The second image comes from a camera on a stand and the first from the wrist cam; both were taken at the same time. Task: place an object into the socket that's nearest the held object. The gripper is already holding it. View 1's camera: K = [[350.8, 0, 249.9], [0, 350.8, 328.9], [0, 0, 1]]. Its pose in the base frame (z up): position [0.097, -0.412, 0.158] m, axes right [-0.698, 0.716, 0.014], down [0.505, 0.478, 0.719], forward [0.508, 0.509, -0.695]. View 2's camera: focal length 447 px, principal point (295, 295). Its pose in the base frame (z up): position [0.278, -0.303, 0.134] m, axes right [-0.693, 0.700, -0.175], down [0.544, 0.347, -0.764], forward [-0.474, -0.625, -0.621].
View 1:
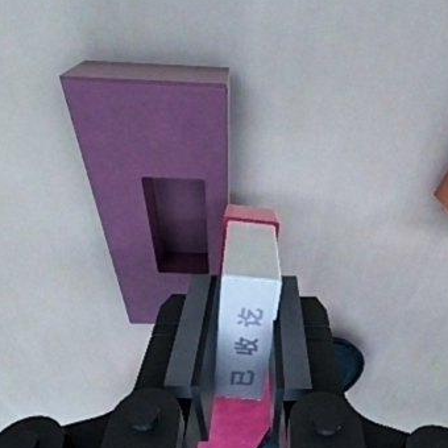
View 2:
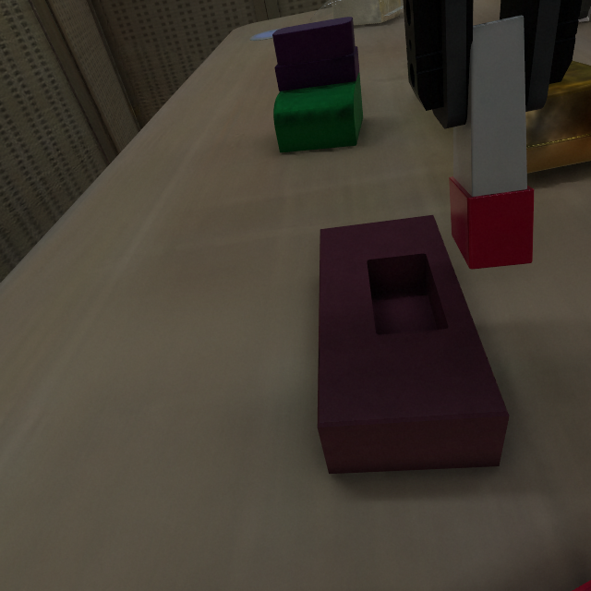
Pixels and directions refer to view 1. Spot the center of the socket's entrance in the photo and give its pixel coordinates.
(178, 230)

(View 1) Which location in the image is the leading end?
(246, 257)

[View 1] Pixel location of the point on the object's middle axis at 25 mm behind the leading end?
(245, 280)

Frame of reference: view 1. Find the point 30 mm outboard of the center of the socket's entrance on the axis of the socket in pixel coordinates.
(168, 274)

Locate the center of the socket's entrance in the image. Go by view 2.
(403, 290)

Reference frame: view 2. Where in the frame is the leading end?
(487, 247)

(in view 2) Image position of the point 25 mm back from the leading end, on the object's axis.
(485, 172)

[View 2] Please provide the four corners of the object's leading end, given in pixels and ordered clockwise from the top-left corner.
(451, 235), (501, 229), (533, 263), (469, 269)

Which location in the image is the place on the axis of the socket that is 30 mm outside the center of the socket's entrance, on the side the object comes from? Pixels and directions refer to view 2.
(400, 219)

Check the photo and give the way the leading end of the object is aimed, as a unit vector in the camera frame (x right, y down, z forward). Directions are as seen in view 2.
[0.17, 0.91, 0.37]

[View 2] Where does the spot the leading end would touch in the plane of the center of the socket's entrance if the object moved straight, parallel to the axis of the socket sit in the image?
(483, 284)

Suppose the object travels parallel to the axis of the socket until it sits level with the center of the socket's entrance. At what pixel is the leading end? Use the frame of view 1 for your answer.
(245, 235)

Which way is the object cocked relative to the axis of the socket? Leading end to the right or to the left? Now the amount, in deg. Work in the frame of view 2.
5 degrees right

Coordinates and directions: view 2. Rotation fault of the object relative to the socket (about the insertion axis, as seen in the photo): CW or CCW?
CW

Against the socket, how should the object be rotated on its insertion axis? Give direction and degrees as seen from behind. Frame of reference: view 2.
Anticlockwise 4°

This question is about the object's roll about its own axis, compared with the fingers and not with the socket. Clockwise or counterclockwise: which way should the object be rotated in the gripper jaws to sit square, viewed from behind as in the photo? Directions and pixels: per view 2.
Counterclockwise

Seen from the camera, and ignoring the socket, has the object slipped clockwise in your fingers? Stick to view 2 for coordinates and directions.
Yes

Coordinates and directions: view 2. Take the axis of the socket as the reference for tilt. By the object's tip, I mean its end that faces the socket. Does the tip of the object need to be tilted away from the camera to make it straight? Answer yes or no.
yes

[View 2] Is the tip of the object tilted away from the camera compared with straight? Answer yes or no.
no

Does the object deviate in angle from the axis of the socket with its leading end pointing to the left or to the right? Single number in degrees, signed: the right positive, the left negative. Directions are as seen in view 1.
+3

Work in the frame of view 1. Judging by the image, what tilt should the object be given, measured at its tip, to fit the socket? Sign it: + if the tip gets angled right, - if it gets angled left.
-3°
